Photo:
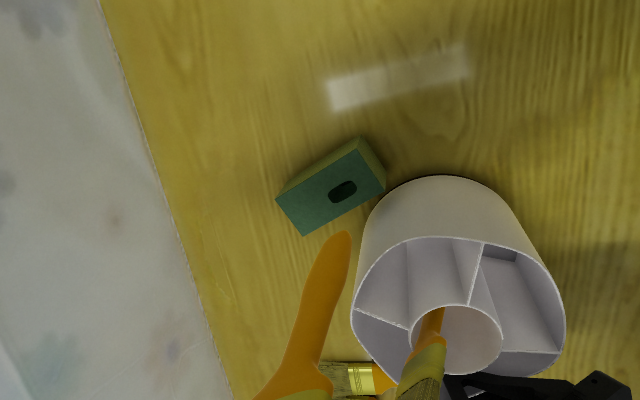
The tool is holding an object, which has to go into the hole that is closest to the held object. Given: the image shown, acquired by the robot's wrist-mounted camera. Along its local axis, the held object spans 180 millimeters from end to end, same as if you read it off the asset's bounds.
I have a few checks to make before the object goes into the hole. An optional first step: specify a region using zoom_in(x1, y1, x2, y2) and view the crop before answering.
zoom_in(240, 170, 420, 350)
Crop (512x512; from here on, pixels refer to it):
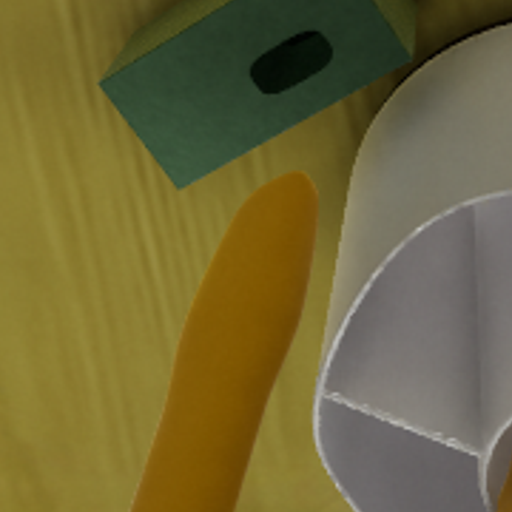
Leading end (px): (284, 185)
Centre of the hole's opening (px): (290, 62)
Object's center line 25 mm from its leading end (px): (263, 252)
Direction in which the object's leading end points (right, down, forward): [0.20, -0.42, 0.89]
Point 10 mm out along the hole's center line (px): (285, 78)
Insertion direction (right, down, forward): [0.18, -0.39, 0.90]
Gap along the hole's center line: 58.9 mm
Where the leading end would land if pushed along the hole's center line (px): (314, 75)
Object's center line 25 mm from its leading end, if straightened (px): (266, 249)
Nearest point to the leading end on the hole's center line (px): (254, 170)
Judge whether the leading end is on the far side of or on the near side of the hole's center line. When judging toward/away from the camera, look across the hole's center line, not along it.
Far side
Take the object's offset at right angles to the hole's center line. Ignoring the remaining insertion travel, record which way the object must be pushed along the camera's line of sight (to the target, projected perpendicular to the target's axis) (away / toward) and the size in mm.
Toward, 1.3 mm
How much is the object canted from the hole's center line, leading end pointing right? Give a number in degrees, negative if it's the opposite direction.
+1
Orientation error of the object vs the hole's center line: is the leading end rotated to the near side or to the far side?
Near side
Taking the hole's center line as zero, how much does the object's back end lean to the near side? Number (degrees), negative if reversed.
-2
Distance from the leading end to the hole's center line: 6.8 mm
